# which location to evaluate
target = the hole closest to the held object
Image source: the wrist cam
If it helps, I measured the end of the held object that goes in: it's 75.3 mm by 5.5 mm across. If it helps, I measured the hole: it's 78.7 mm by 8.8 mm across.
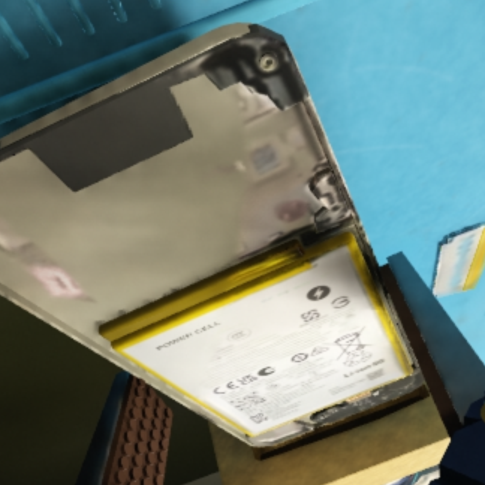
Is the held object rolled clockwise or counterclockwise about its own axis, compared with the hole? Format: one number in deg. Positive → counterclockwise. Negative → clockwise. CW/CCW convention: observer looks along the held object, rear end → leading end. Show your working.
Across its leading end, its midline runs from (267, 442) to (414, 386)
Matched to the hole, that would run from (268, 446) to (412, 382)
So it's rolled about 3° clockwise
Answer: -3
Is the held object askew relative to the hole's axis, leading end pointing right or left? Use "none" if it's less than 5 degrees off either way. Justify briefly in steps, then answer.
Leading end at (339, 415)
50 mm back along its center line: (301, 371)
If it were straight, that would be at (326, 365)
The difference has a component of 26.0 px left
At about 2.99 px/mm, that's 26.0 / 2.99 = 8.7 mm
Its rear end leans asin(8.7 / 50) = 10° that way, so its leading end points right
Answer: Right
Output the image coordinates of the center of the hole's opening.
(341, 422)
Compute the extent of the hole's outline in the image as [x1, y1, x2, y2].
[254, 385, 425, 458]
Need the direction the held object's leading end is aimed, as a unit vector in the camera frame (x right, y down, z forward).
[0.33, 0.51, 0.80]
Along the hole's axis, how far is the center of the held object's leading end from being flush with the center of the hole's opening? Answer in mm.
8.8 mm
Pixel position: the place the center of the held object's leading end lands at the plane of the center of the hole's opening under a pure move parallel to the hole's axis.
(341, 421)
